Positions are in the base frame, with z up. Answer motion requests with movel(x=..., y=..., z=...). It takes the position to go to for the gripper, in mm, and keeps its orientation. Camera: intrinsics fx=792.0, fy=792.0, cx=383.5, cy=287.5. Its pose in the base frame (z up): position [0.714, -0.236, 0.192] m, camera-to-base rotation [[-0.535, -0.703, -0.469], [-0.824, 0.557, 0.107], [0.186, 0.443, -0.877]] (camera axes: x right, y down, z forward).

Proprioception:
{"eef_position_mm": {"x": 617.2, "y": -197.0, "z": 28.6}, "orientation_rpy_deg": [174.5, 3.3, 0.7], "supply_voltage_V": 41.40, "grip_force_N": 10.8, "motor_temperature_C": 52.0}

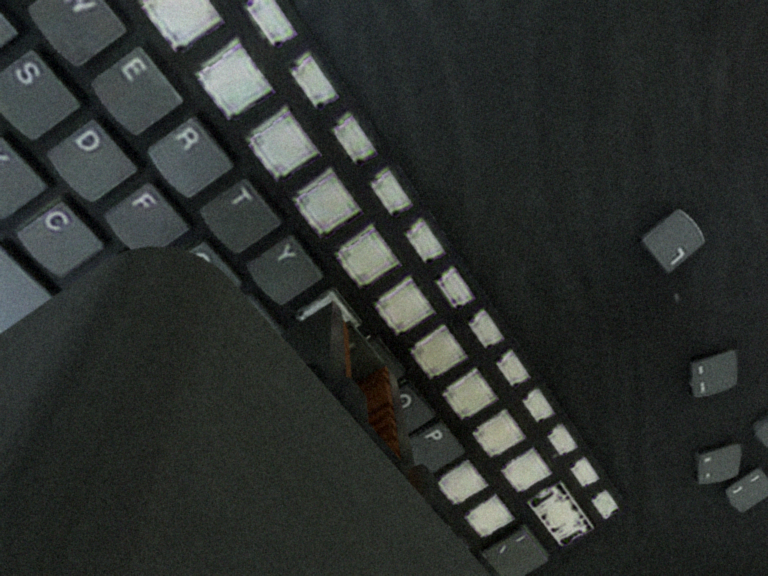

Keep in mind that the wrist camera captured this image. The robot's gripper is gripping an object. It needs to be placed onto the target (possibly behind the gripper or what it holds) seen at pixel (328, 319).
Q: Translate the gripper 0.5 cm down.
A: movel(x=617.2, y=-197.0, z=23.6)
